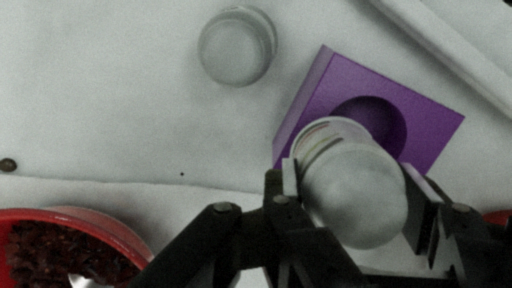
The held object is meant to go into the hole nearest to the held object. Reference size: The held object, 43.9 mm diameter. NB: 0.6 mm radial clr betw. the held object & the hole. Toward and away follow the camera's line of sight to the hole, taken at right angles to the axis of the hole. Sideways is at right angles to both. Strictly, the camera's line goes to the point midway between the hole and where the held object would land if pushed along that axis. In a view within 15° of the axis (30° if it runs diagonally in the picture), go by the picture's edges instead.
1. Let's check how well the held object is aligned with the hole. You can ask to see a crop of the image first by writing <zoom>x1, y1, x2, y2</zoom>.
<zoom>190, 8, 470, 288</zoom>
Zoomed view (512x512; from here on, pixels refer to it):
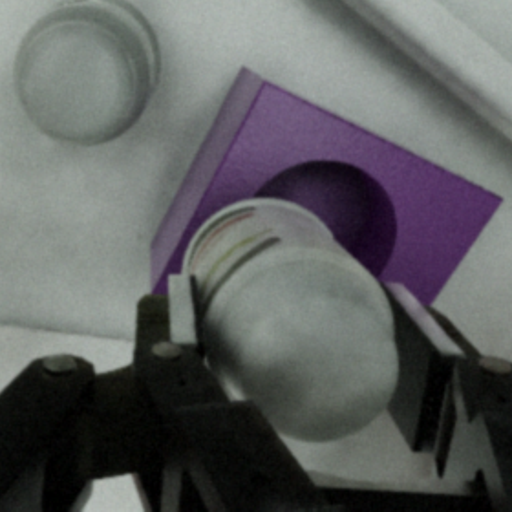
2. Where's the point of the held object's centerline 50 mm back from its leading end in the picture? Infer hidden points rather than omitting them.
(298,337)
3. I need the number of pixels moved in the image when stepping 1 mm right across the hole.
3.6
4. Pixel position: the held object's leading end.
(260,275)
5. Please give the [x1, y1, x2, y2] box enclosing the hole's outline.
[239, 160, 396, 307]
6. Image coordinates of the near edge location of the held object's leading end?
(221,208)
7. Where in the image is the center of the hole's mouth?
(317,236)
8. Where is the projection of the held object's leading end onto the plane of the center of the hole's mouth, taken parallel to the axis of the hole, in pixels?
(254,260)
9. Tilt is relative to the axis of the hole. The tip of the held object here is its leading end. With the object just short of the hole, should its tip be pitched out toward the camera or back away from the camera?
Out toward the camera
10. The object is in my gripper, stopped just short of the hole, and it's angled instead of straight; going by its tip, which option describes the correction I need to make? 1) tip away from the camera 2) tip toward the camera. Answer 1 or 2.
2
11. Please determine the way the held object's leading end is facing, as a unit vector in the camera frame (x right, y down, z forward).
[0.04, -0.22, 0.97]
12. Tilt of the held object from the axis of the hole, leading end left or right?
Left
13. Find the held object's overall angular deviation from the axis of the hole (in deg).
7 degrees
